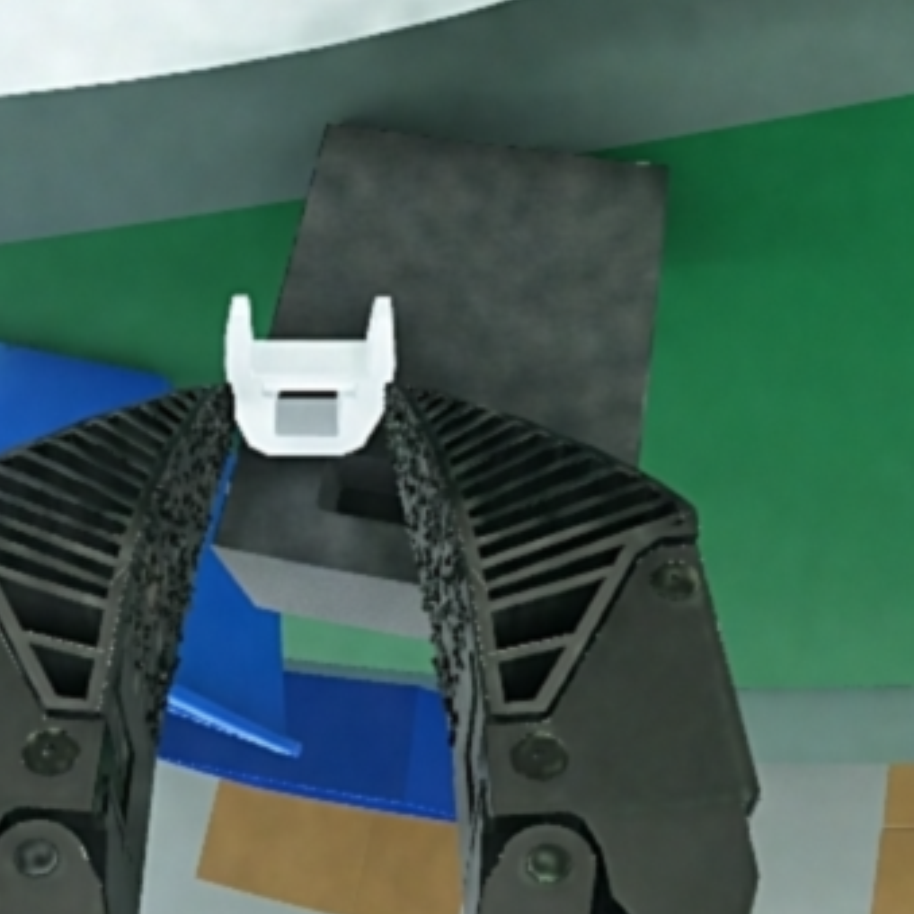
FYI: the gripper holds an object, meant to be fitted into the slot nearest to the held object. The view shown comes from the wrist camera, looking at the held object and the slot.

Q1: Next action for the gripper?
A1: Tilt the object's back end 12° left and 10° to the near side, pivoting on its leading end. Twist it 15° clockwise, as seen from its back end. Shift the object 12.0 mm right and 12.2 mm to the near side. Then guide it straight in.

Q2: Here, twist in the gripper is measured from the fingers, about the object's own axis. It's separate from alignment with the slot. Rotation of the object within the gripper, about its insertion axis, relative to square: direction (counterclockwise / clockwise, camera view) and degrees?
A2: counterclockwise, 2°

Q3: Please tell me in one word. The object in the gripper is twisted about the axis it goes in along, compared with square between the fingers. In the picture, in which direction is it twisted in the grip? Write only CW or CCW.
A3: CCW
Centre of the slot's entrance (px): (405,493)
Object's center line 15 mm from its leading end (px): (308,380)
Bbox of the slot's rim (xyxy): [314, 449, 495, 538]
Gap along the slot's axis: 1.8 mm
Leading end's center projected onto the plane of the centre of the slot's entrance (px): (306,442)
